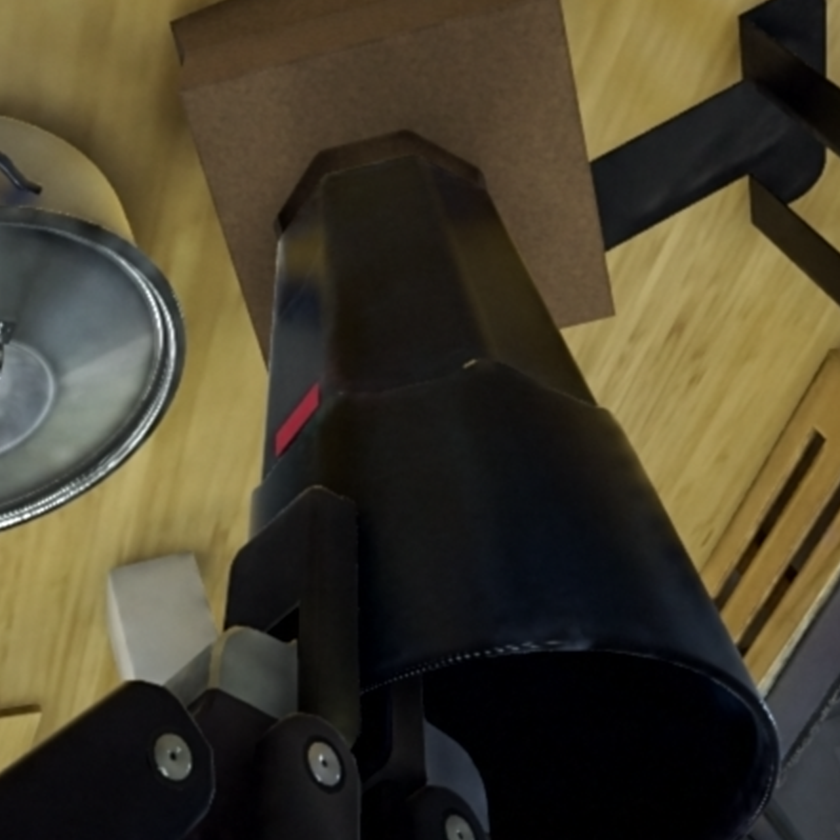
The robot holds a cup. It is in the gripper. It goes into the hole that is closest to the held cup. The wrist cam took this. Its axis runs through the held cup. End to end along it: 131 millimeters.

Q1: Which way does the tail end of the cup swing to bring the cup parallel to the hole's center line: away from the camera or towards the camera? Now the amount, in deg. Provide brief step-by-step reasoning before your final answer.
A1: Leading end at (390, 247)
50 mm back along its center line: (421, 395)
If it were straight, that would be at (417, 361)
The difference has a component of 36.6 px away from the camera
At about 4.24 px/mm, that's 36.6 / 4.24 = 8.6 mm
Its tail end leans asin(8.6 / 50) = 10° that way, so its leading end points towards the camera
=> 10 deg towards
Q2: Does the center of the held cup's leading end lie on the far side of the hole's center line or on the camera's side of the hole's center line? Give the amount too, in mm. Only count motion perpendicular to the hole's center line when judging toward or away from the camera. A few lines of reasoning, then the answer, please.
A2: Leading end at (390, 247), hole at (387, 236)
Gap along the axis ≈ 28.4 mm
Pushed straight in, it lands at (379, 198)
Its miss has a component of 38.1 px towards the camera
Scale that way ≈ 3.38 px/mm
Offset = 38.1 / 3.38 = 11.3 mm
=> 11.3 mm to the camera's side
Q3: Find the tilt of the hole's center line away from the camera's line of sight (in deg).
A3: 27
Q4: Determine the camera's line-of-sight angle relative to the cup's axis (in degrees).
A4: 37
